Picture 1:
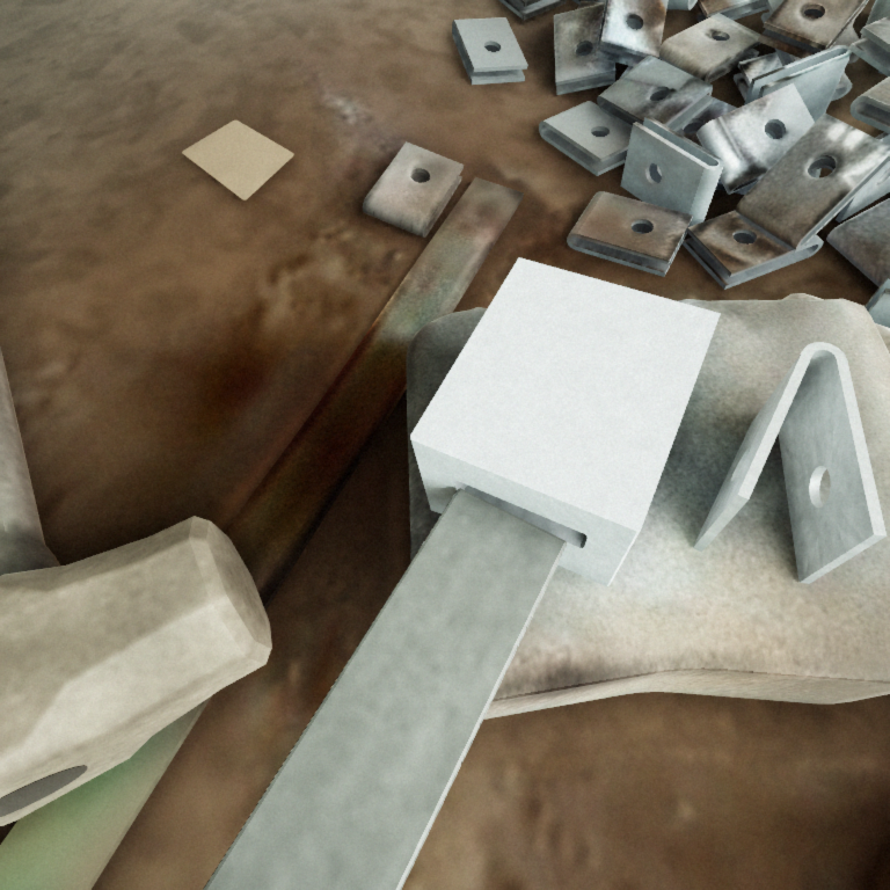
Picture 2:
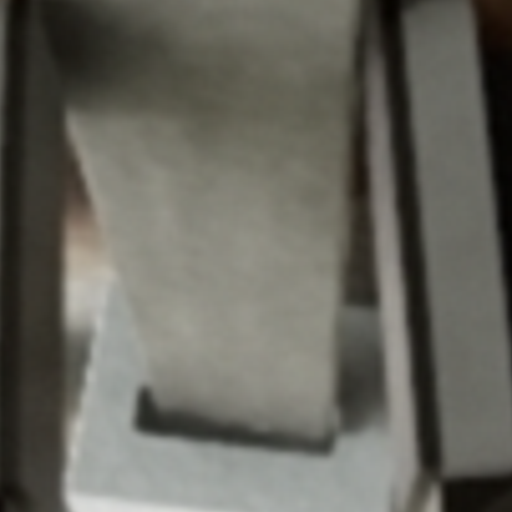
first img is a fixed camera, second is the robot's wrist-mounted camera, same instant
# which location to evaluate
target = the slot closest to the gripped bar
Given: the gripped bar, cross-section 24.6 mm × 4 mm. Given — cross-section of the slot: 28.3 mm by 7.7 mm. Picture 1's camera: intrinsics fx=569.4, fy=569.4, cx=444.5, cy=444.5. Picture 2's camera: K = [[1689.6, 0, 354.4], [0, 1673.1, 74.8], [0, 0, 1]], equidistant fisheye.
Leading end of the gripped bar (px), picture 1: x=511, y=517
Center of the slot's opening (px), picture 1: x=518, y=514
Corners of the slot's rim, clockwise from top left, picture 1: x=454, y=479, x=588, y=535, x=583, y=549, x=457, y=495
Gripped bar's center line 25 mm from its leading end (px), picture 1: x=451, y=624
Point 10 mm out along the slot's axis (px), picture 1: x=497, y=557
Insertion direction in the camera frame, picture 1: [0.45, -0.79, 0.41]
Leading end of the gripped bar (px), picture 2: x=245, y=411
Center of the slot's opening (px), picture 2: x=235, y=419
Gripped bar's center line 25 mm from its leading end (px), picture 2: x=239, y=363
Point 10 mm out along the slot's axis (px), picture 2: x=231, y=394
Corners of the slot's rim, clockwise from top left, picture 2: x=140, y=382, x=339, y=406, x=333, y=457, x=131, y=432
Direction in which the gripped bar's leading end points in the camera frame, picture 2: [-0.03, 0.43, 0.90]
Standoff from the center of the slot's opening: 1 mm
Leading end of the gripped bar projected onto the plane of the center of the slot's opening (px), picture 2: x=245, y=413
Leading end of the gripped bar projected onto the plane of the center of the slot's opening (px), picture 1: x=512, y=513
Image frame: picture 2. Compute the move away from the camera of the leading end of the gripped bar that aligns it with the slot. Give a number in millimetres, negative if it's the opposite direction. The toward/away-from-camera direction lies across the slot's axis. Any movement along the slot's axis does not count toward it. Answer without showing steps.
-1
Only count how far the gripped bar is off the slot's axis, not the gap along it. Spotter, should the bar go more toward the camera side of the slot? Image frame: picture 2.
Yes
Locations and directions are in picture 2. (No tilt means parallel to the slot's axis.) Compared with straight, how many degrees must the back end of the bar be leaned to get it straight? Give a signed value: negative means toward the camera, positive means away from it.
+6.8°
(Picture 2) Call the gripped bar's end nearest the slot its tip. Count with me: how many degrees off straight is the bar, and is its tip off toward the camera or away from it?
6.8 degrees, away from the camera.
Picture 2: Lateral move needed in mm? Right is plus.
-2 mm
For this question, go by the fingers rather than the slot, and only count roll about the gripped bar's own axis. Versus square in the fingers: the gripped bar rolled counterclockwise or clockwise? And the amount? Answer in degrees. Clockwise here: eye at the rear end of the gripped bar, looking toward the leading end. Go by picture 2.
14.4° clockwise
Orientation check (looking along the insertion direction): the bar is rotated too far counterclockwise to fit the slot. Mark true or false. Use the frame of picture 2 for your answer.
False
